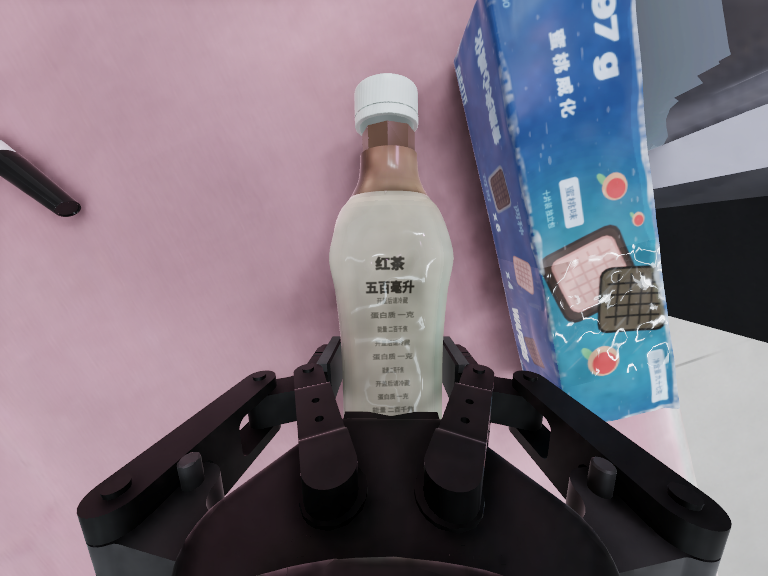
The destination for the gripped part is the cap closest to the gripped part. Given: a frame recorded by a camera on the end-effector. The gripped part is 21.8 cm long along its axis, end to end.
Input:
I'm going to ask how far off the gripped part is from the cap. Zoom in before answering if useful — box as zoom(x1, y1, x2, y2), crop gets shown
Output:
zoom(250, 30, 530, 310)
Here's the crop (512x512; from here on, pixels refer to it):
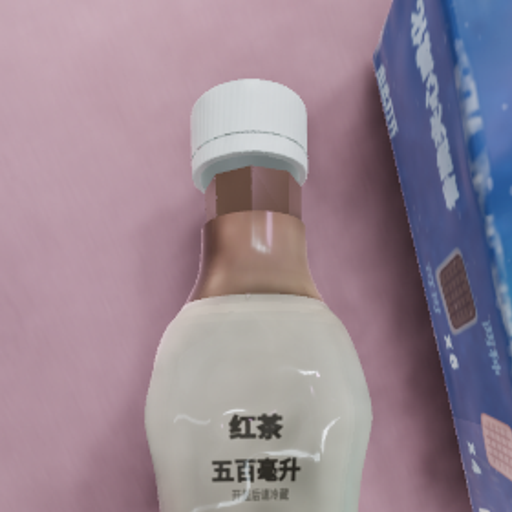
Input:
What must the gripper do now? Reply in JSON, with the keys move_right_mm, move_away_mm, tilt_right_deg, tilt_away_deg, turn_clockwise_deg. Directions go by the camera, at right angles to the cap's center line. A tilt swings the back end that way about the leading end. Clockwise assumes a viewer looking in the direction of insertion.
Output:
{"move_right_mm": -0.9, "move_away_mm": 2.1, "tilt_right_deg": 0, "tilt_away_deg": 1, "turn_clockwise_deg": 0}
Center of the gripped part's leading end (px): (253, 188)
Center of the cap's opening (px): (249, 180)
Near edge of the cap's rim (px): (248, 154)
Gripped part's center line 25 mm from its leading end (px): (254, 286)
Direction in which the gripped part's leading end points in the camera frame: [-0.01, -0.99, -0.16]
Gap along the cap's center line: 3.0 mm
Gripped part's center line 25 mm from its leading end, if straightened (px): (254, 287)
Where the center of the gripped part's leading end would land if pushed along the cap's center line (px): (252, 176)
